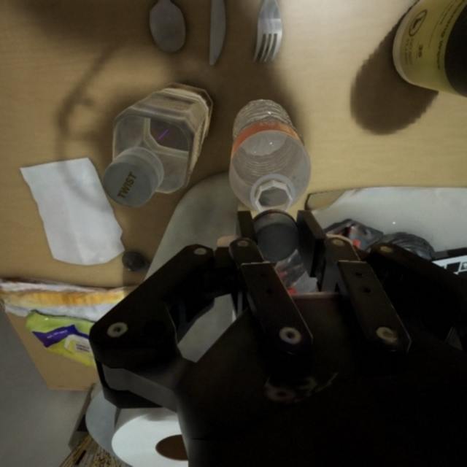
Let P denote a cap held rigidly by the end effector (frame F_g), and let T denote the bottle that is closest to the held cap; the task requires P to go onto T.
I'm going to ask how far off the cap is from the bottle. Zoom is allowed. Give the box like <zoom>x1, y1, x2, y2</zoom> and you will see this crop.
<zoom>210, 150, 320, 260</zoom>
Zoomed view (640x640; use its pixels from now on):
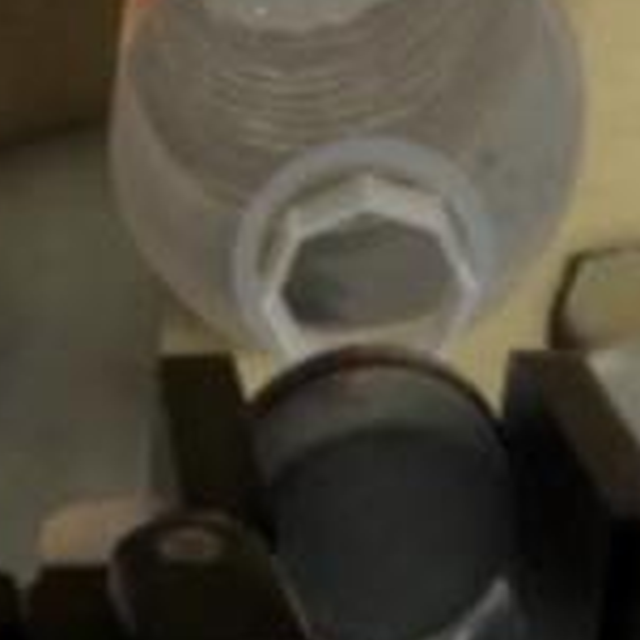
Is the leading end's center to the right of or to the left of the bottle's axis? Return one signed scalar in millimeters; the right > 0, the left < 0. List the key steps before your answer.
Leading end at (361, 484), bottle at (369, 299)
Gap along the axis ≈ 34.9 mm
Pushed straight on, it lands at (337, 321)
Its miss has a component of 34.6 px to the left
Scale that way ≈ 8.75 px/mm
Offset = 34.6 / 8.75 = 4.0 mm
=> -4.0
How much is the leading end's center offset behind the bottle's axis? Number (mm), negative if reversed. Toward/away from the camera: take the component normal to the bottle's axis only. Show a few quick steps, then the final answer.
Leading end at (361, 484), bottle at (369, 299)
Gap along the axis ≈ 34.9 mm
Pushed straight on, it lands at (337, 321)
Its miss has a component of 16.8 px away from the viewer
Scale that way ≈ 7.77 px/mm
Offset = 16.8 / 7.77 = 2.2 mm
=> 2.2
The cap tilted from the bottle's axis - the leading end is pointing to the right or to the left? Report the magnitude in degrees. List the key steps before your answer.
Leading end at (361, 484)
10 mm back along its center line: (378, 534)
If it were straight, that would be at (369, 542)
The difference has a component of 10.4 px to the right
At about 10.7 px/mm, that's 10.4 / 10.7 = 1.0 mm
Its rear end leans asin(1.0 / 10) = 6° that way, so its leading end points to the left
=> 6° left
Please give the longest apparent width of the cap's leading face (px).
299
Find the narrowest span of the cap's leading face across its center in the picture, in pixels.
264
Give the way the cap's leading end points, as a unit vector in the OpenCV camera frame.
[-0.05, -0.46, 0.88]
